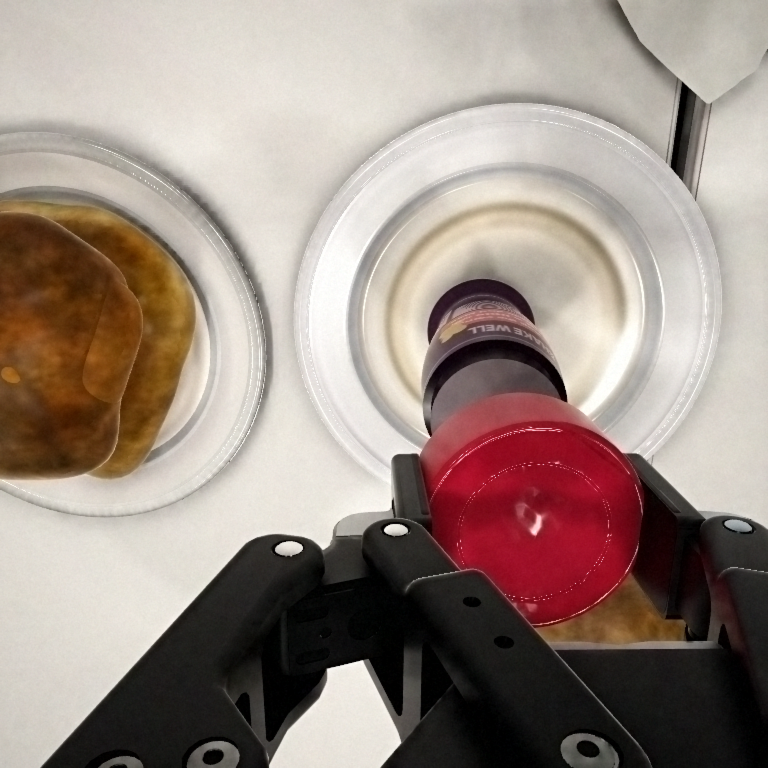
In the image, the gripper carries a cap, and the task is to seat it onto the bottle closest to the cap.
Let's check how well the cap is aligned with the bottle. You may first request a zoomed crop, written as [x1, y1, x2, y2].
[330, 280, 720, 670]
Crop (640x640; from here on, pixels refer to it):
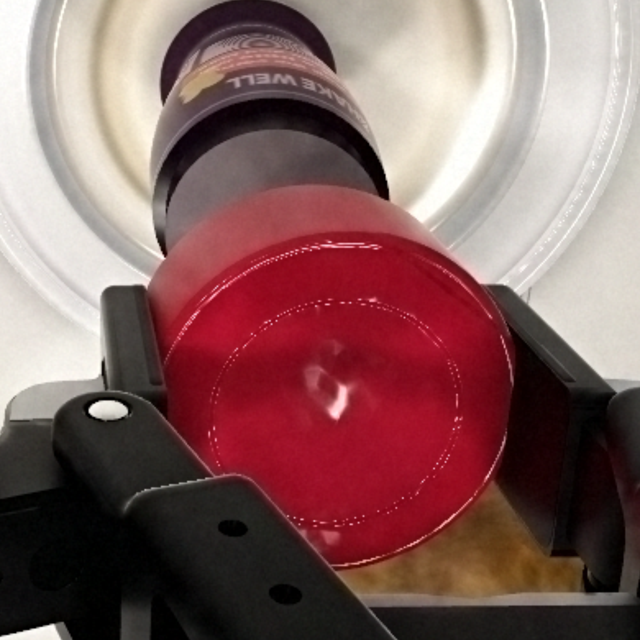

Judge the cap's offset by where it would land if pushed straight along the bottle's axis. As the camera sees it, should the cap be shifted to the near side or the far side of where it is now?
the far side

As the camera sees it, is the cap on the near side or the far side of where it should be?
the near side

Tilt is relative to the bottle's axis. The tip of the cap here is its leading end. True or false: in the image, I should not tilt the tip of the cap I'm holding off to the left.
True

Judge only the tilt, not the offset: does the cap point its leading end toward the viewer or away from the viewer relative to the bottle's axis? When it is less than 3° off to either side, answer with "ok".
ok

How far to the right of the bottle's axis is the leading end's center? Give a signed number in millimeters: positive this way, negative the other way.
+1.1

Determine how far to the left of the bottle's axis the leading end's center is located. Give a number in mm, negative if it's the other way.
-1.1

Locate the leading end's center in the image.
[301, 344]

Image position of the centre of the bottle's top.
[273, 233]

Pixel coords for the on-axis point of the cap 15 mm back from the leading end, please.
[325, 393]

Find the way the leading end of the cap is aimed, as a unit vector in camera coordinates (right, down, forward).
[-0.03, -0.30, 0.95]

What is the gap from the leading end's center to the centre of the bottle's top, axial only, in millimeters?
54.5

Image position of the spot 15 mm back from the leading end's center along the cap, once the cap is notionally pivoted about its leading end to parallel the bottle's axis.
[312, 398]

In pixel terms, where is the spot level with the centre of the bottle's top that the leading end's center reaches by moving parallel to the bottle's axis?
[274, 206]
